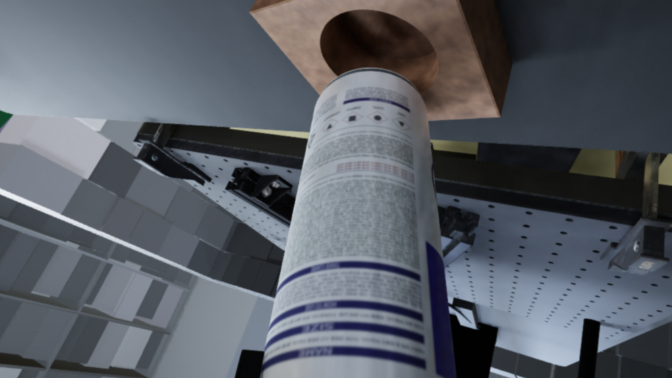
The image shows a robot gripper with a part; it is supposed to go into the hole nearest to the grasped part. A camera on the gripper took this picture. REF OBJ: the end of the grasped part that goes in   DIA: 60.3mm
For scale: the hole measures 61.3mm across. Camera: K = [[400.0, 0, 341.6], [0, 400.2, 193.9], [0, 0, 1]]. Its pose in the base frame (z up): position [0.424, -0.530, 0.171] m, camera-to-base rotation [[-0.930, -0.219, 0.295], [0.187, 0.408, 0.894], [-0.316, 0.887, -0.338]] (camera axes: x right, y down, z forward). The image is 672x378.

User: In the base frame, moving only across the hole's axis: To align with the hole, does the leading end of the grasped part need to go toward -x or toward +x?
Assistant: -x
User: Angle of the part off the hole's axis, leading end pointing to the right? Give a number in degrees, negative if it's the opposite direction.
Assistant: -10
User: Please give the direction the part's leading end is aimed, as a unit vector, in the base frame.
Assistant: [0.29, 0.32, -0.90]
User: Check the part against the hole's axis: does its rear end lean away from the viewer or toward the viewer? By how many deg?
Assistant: Toward, 24°
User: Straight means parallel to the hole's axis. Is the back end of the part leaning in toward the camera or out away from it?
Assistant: toward
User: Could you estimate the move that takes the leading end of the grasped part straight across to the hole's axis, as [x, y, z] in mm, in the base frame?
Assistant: [-1.7, -24.1, 0.0]
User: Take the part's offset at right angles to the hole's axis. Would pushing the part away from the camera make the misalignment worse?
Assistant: Yes
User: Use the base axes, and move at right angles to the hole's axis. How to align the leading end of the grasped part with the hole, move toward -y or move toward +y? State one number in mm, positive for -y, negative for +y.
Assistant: 24
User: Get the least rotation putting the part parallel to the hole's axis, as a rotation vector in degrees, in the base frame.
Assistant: [-19, 17, 0]
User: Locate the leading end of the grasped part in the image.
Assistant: (370, 115)
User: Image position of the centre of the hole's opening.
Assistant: (377, 59)
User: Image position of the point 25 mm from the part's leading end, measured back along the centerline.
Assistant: (368, 145)
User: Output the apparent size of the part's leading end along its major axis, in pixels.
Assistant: 108 px
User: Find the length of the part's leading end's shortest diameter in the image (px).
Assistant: 88 px
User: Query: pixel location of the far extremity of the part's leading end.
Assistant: (359, 154)
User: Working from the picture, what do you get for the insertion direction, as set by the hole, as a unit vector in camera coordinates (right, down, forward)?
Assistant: [0.32, -0.89, 0.34]
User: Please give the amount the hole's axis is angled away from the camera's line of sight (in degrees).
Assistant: 51°
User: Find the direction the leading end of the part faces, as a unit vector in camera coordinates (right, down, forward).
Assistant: [0.08, -0.74, 0.67]
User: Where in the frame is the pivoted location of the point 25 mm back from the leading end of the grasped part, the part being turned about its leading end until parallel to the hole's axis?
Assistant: (356, 154)
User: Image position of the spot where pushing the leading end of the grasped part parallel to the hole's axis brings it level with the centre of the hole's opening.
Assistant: (379, 90)
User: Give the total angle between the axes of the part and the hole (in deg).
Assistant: 25°
